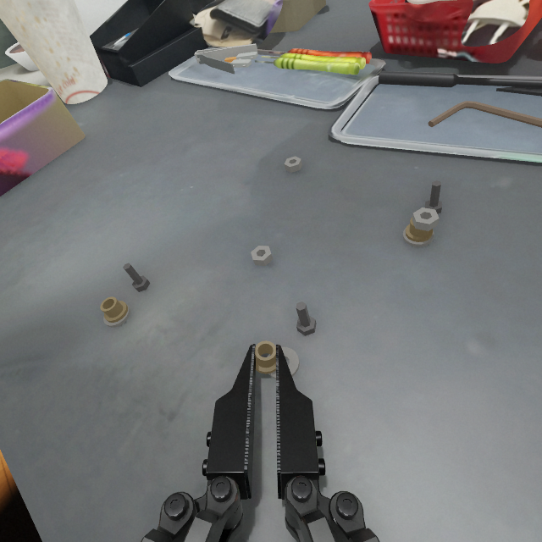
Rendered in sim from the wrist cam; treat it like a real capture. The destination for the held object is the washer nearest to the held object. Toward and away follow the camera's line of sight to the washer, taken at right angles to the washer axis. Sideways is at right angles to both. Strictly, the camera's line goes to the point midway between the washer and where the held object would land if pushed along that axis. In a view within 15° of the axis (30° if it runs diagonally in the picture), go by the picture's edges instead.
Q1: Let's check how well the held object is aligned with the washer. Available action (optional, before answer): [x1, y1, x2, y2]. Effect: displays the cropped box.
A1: [220, 310, 320, 410]
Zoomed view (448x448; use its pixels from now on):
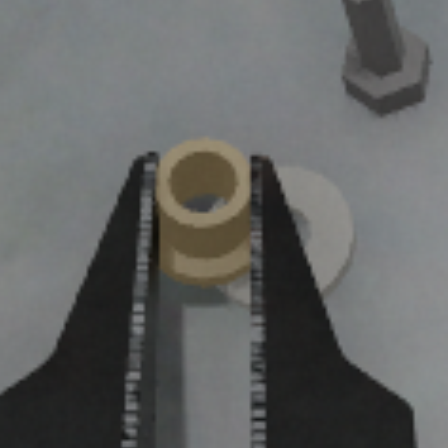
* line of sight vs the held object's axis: 28°
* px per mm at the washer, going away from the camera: 8.7
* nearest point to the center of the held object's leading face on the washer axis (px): [273, 226]
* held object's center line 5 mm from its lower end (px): [204, 201]

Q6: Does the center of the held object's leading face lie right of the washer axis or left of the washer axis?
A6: left

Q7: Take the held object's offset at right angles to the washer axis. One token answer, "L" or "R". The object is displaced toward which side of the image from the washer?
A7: L
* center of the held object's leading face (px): [206, 224]

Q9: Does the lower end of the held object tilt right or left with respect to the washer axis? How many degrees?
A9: 11° left
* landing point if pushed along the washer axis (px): [211, 232]

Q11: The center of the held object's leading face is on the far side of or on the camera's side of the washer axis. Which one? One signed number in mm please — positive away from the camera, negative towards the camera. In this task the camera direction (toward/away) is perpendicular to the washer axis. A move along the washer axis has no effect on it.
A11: 3.8
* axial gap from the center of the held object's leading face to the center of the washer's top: 2.0 mm
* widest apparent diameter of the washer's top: 153 px
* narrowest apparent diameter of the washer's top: 137 px
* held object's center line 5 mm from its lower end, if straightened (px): [195, 202]
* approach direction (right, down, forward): [0.22, 0.63, 0.75]
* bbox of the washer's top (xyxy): [203, 166, 352, 307]
